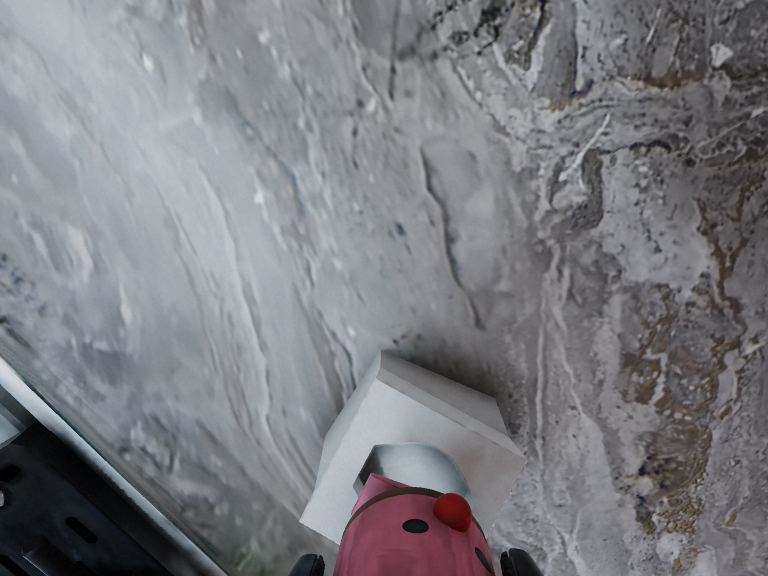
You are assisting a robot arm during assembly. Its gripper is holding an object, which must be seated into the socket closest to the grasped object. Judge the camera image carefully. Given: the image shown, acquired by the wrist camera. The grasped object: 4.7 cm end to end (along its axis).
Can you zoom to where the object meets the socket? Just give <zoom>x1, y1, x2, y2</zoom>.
<zoom>290, 356, 510, 576</zoom>
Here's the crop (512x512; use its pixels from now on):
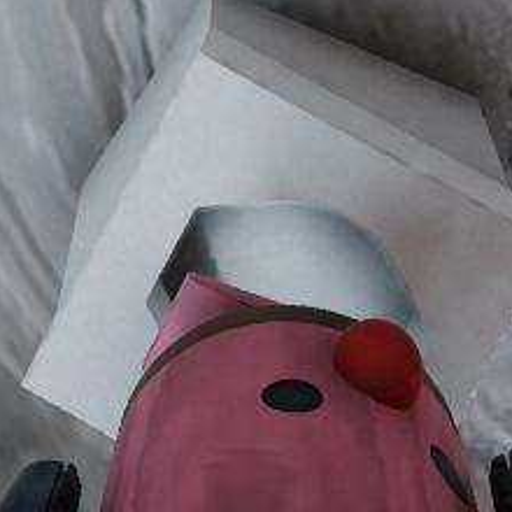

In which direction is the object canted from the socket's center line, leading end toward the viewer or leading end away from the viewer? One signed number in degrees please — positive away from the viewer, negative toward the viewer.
-8

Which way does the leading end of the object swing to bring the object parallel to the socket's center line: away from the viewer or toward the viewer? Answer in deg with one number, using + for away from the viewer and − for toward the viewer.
8

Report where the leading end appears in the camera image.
(286, 371)

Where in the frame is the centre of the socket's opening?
(288, 320)

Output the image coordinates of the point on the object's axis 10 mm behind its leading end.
(287, 429)

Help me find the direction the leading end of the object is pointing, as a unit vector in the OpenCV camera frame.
[0.06, -0.09, 0.99]

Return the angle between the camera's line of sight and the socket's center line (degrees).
21

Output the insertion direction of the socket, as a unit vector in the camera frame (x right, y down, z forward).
[0.04, 0.05, 1.00]

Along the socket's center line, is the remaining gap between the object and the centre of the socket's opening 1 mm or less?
No

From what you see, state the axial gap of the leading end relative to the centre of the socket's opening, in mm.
13.2

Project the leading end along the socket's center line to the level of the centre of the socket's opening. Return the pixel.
(284, 323)

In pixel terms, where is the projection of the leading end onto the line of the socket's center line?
(290, 368)
